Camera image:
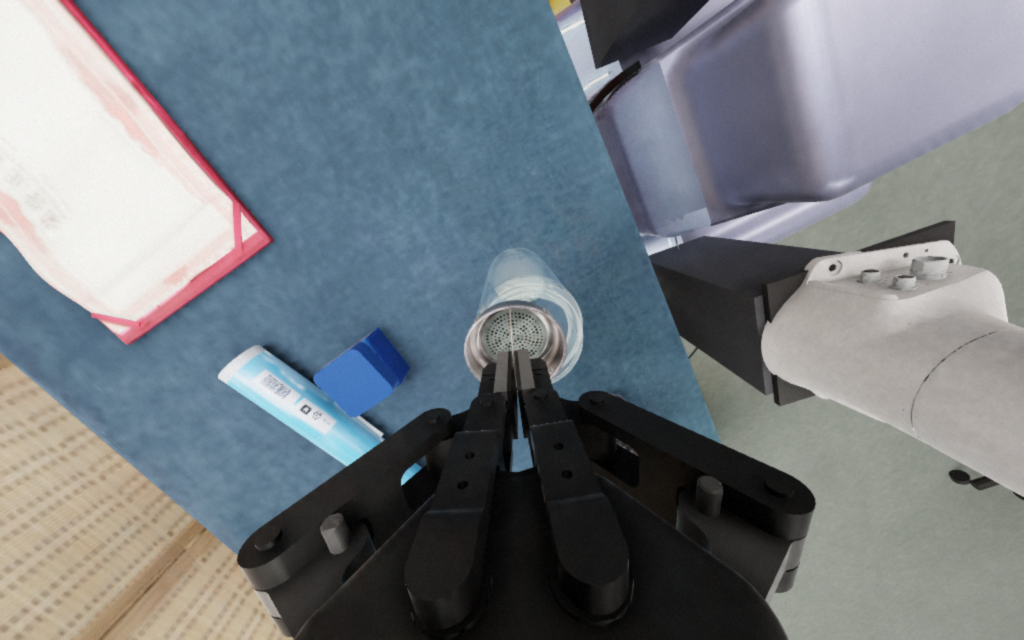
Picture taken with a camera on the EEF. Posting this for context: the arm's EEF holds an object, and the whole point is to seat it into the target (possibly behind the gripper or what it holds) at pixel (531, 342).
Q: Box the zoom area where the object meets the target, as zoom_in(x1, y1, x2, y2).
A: zoom_in(420, 220, 640, 440)
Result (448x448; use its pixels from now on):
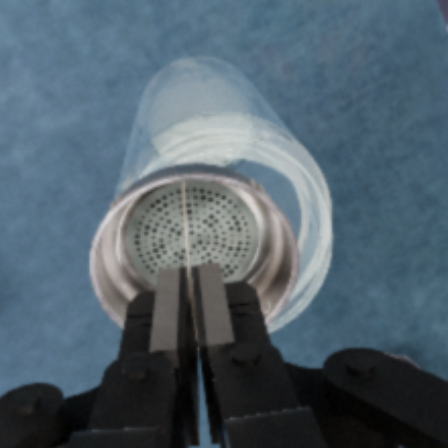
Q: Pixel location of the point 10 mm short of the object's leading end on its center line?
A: (194, 259)
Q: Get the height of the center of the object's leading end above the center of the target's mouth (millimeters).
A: 4.4 mm
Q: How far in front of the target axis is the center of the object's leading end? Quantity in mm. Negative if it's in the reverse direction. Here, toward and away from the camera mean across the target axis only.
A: 6.6
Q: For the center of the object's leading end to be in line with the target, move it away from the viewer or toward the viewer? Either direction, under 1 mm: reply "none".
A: away
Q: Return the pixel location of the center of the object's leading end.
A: (192, 239)
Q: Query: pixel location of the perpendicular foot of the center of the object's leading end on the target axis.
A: (228, 256)
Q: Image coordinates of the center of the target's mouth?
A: (226, 250)
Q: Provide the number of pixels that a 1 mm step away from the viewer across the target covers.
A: 3.3
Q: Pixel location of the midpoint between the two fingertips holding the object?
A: (195, 316)
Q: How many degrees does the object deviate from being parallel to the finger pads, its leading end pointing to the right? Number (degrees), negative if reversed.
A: 0
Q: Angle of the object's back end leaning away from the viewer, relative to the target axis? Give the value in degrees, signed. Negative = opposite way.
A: 8
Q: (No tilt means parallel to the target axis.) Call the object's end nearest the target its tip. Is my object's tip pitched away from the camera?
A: No.
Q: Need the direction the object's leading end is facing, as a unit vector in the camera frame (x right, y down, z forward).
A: [-0.03, -0.45, 0.89]
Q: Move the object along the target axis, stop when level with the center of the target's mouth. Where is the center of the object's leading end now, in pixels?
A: (192, 233)
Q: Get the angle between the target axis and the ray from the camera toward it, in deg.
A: 23°
